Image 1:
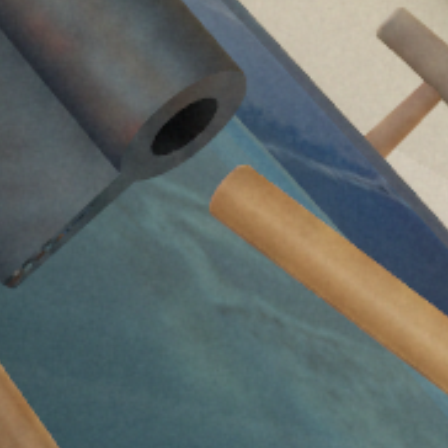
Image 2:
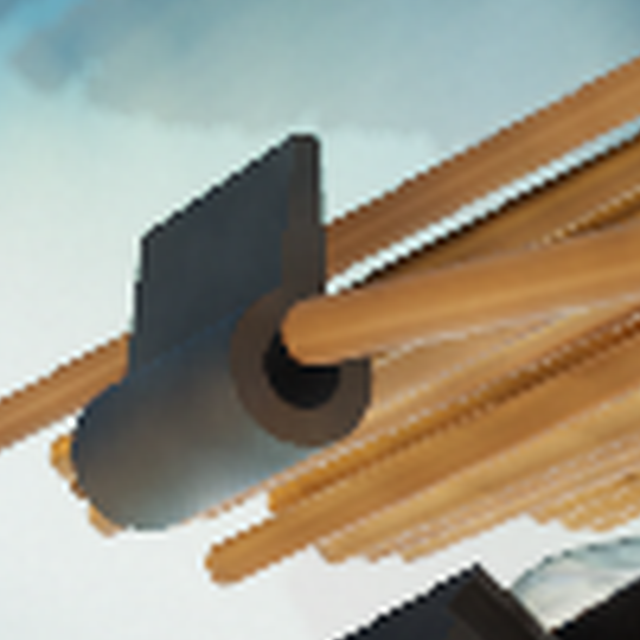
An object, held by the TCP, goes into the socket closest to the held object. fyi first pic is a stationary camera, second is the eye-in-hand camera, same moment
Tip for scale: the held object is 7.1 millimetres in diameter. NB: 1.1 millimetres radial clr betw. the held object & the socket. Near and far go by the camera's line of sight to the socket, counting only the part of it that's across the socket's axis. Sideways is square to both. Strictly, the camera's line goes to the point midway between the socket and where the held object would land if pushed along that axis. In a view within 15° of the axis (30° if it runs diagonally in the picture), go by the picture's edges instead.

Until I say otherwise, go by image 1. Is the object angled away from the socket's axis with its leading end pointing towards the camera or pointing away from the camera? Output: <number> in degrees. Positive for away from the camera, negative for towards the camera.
-3
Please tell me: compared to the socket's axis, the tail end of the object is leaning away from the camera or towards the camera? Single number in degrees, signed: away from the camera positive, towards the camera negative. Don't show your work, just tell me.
3
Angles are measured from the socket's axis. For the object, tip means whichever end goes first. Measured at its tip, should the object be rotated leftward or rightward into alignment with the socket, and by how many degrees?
Rightward, 12°
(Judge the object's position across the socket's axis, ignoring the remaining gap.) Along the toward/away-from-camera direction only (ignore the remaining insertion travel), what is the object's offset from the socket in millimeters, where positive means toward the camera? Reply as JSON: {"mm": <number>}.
{"mm": -3}
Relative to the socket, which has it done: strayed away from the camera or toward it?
away
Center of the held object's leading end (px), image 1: (226,187)
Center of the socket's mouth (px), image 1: (184,127)
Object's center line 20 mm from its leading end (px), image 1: (364,292)
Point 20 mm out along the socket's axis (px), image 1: (295,258)
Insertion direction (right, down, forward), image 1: [-0.64, -0.75, 0.16]
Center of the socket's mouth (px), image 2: (302,367)
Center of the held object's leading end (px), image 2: (312,332)
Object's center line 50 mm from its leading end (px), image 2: (527,283)
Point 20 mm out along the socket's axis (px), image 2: (395,316)
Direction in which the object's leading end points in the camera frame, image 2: [-0.51, 0.17, 0.84]
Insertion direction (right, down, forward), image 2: [-0.59, 0.34, 0.73]
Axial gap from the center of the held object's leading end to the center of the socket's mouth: 8 mm
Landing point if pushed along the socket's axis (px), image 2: (278,351)
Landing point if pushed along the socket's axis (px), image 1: (186,139)
